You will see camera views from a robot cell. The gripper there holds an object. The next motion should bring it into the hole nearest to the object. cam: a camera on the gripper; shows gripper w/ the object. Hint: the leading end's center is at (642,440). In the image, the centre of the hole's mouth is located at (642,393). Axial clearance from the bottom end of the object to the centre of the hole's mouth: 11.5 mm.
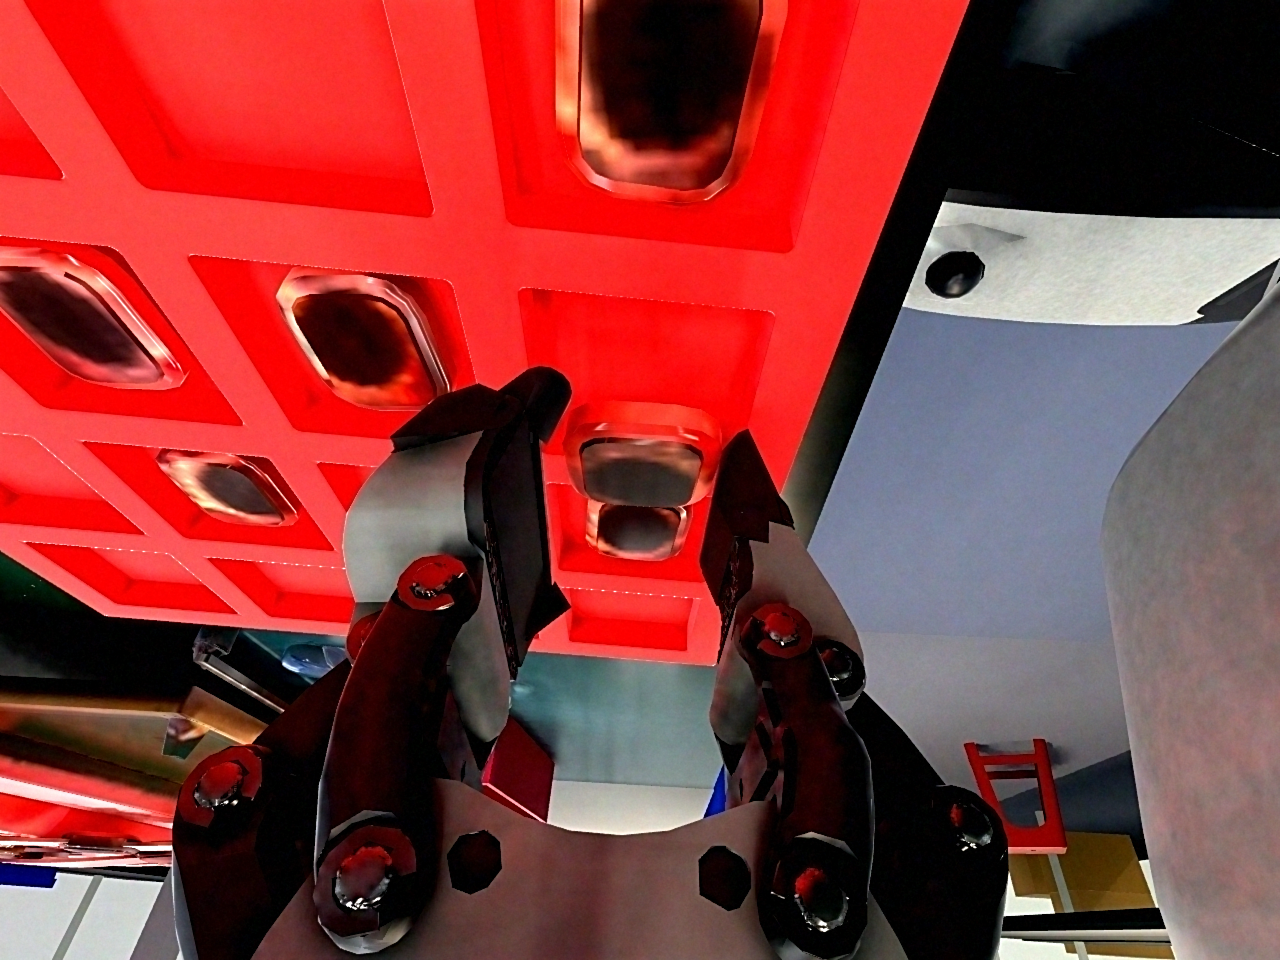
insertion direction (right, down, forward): [0.06, -0.80, 0.60]
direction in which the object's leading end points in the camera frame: [0.06, -0.91, 0.41]
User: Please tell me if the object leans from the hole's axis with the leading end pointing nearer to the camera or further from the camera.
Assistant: nearer
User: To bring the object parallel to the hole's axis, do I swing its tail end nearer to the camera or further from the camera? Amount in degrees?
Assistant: nearer, 12°
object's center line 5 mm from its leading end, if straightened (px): (641,457)
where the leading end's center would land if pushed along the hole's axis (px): (645,403)
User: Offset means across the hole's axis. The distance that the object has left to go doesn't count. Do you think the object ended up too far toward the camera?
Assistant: No
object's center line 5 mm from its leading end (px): (641,460)
